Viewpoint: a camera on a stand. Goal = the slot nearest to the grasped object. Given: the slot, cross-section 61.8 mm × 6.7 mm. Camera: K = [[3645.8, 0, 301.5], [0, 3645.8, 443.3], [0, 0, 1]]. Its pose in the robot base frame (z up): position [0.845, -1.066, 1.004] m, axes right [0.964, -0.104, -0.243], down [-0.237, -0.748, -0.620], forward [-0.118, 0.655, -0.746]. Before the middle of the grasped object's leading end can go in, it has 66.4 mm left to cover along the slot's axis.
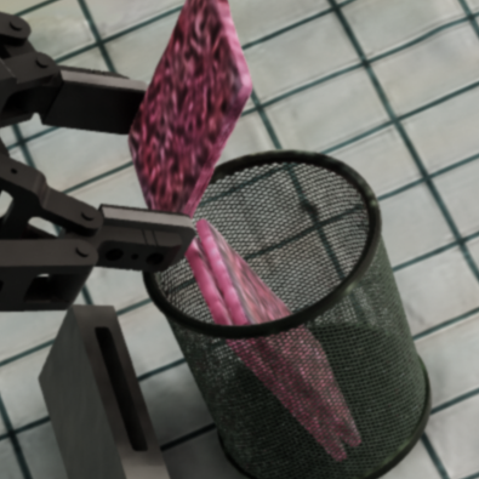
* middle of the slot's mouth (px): (120, 388)
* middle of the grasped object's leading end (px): (149, 199)
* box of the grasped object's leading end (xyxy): [127, 143, 171, 257]
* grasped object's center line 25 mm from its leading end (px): (170, 151)
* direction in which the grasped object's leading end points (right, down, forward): [-0.33, 0.64, 0.69]
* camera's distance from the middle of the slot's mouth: 136.2 cm
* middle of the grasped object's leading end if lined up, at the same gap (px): (176, 267)
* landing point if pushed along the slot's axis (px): (94, 321)
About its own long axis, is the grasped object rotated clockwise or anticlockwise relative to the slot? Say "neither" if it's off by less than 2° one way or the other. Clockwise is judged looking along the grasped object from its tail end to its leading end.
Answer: neither
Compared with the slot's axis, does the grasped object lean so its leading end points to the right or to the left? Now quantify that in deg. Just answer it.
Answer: 0°
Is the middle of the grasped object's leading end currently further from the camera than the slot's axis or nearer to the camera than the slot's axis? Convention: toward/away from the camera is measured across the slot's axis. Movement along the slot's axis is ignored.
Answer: further
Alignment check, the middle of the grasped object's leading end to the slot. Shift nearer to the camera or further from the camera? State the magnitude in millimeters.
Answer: 27.7 mm nearer
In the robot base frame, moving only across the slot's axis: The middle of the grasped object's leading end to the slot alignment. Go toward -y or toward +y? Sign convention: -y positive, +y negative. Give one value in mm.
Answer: 32.8
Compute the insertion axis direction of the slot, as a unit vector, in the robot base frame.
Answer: [-0.56, 0.00, -0.83]
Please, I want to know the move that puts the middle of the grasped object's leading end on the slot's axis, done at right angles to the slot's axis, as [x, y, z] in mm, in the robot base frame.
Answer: [6.5, -32.8, -4.4]
